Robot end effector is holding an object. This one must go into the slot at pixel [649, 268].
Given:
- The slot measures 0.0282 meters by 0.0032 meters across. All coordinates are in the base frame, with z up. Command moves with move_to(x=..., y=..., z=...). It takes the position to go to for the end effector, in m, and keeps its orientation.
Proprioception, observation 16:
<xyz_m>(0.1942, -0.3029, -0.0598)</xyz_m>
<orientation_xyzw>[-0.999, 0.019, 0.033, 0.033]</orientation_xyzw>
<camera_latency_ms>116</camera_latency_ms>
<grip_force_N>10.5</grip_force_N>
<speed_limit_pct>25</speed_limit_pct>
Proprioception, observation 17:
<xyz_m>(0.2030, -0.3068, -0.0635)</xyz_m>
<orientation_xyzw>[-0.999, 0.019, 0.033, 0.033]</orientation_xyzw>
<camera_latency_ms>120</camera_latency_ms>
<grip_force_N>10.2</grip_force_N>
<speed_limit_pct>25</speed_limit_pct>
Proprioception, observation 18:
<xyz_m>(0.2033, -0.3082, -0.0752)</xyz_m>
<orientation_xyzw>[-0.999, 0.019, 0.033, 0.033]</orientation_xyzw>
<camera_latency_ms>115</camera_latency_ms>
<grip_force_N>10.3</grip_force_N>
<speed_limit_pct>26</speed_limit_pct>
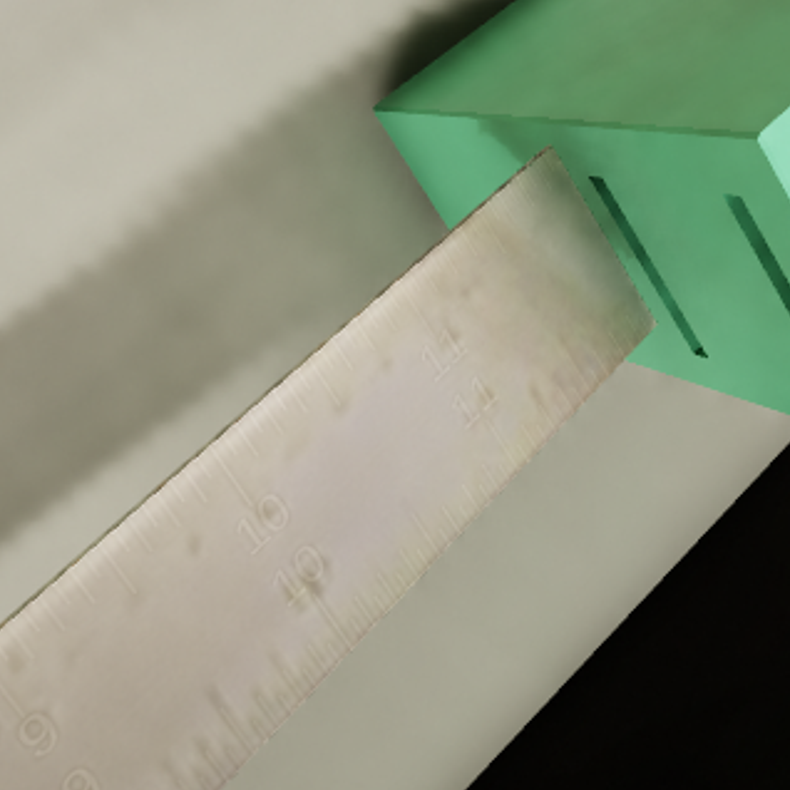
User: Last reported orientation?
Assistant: [-0.999, 0.019, 0.033, 0.033]
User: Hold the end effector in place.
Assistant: move_to(x=0.2033, y=-0.3082, z=-0.0752)
